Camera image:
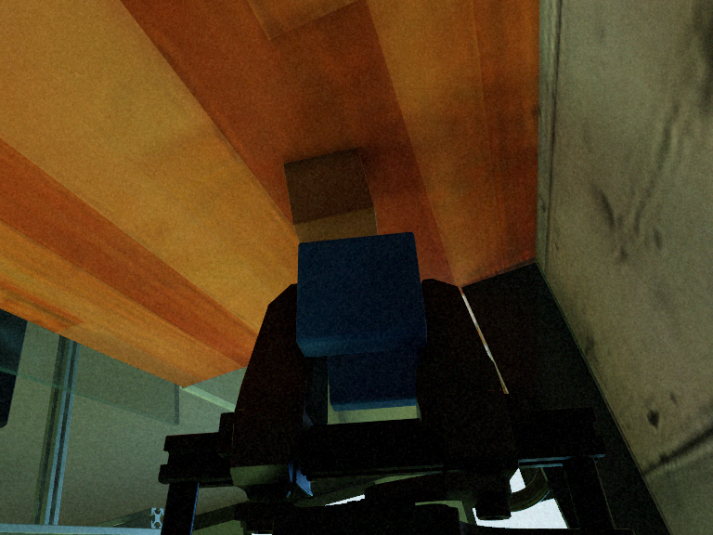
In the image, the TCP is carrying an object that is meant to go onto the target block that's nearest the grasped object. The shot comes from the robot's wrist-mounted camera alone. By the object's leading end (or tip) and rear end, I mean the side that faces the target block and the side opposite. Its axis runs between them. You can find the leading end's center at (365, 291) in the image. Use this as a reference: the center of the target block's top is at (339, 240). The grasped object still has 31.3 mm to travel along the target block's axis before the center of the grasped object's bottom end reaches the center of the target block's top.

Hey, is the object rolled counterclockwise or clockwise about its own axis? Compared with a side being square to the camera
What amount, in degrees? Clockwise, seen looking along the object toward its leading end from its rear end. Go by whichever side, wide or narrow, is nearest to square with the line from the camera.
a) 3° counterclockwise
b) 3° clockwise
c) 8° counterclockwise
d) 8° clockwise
a
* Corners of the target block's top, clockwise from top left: (291, 225), (375, 205), (381, 254), (308, 271)
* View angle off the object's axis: 61°
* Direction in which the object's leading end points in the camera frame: [-0.05, -0.85, 0.53]
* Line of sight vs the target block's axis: 54°
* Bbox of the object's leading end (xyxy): [297, 229, 414, 335]
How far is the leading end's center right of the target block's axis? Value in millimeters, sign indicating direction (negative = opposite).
5
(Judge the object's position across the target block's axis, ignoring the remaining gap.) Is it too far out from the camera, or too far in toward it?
Too far in toward the camera, 14 mm.
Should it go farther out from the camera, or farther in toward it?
Farther out from the camera, 14 mm.
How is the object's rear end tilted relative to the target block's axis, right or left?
Left
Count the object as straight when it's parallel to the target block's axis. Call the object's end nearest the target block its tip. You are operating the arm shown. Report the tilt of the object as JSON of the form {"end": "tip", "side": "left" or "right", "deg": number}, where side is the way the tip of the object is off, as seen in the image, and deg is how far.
{"end": "tip", "side": "right", "deg": 9}
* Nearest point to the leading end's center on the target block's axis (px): (356, 315)
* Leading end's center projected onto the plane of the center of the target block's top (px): (346, 214)
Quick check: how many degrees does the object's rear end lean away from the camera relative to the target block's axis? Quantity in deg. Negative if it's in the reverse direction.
1
